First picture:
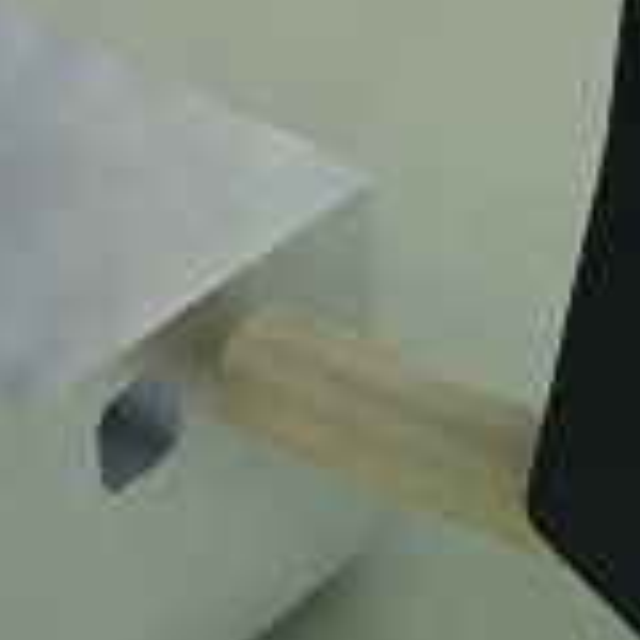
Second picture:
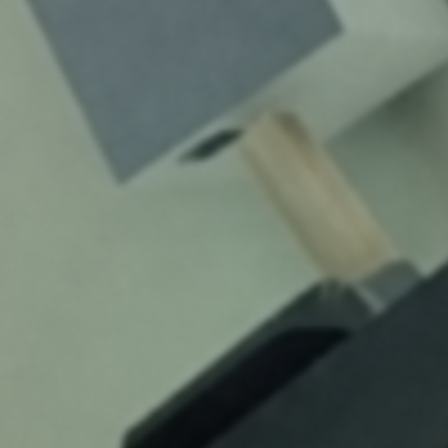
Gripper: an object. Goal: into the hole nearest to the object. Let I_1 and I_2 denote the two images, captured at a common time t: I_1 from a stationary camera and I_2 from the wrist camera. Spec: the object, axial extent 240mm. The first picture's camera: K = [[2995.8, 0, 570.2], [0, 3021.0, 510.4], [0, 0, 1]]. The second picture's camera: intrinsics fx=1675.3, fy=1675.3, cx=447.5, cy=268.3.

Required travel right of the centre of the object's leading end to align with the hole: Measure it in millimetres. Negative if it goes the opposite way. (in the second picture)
-6.4
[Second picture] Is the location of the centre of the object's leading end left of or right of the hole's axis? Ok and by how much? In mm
Right, 6.4 mm
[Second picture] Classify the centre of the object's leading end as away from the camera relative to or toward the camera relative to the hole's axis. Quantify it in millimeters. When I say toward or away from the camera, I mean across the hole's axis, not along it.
Toward, 5.7 mm
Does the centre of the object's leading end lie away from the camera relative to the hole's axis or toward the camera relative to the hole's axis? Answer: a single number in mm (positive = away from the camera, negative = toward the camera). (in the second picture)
-5.7
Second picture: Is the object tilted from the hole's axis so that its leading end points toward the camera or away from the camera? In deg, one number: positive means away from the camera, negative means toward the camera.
1
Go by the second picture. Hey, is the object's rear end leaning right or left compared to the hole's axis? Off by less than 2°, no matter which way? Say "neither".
Right
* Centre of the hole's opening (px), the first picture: [139, 428]
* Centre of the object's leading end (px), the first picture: [245, 360]
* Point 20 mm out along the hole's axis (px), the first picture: [366, 549]
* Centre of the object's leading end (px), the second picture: [262, 128]
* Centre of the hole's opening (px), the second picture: [211, 146]
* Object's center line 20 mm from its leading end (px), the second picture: [359, 265]
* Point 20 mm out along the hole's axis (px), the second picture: [284, 292]
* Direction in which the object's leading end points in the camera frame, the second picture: [-0.57, -0.81, 0.15]
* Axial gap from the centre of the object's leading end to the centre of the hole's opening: 2.4 mm
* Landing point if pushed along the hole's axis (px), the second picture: [253, 111]
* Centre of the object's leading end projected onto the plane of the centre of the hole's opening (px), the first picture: [219, 347]
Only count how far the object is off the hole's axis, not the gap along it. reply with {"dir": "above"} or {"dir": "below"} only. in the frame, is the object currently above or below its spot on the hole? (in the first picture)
{"dir": "above"}
